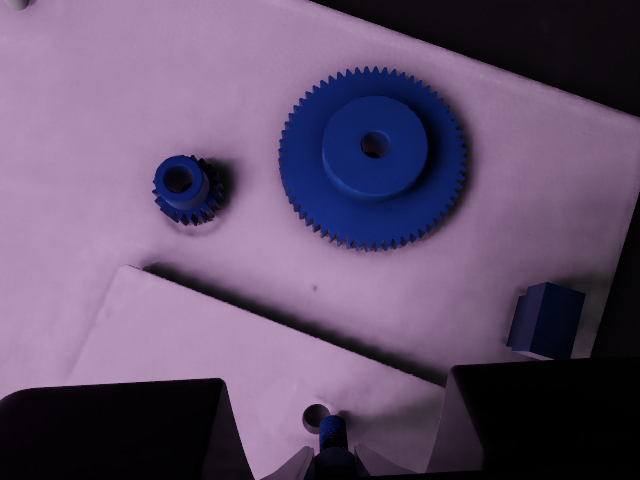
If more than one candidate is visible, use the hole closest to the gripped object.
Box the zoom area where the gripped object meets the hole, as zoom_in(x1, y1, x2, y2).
zoom_in(260, 360, 380, 480)
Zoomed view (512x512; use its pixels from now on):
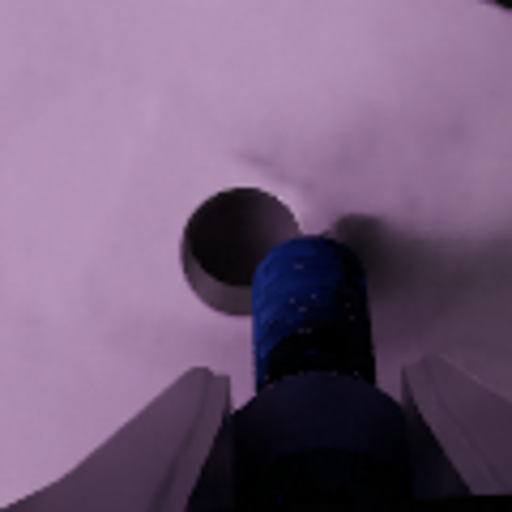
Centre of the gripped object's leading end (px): (308, 282)
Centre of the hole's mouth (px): (243, 251)
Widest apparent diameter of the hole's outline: 128 px
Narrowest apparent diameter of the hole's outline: 121 px
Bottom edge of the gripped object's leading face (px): (308, 334)
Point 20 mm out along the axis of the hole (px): (243, 292)
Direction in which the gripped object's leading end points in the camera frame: [-0.01, -0.24, 0.97]
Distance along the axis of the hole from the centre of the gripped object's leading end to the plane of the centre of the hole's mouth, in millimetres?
Can't tell exactly when looking along the axis: roughly 0 to 19 mm. A side view would help.
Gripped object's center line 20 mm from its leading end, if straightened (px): (316, 328)
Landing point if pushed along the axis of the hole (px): (307, 274)
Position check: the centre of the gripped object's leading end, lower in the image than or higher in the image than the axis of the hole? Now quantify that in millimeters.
Lower, 1.6 mm
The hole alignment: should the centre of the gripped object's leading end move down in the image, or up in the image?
Up
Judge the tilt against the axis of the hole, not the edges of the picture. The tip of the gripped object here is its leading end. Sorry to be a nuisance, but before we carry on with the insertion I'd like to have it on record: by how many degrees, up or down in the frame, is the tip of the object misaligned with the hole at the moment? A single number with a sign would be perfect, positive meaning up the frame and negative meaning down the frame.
+23°
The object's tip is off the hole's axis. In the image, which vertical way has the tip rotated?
Up
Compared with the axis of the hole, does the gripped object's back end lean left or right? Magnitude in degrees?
Right, 1°
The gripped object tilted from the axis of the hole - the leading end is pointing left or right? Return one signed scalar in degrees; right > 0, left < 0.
-1
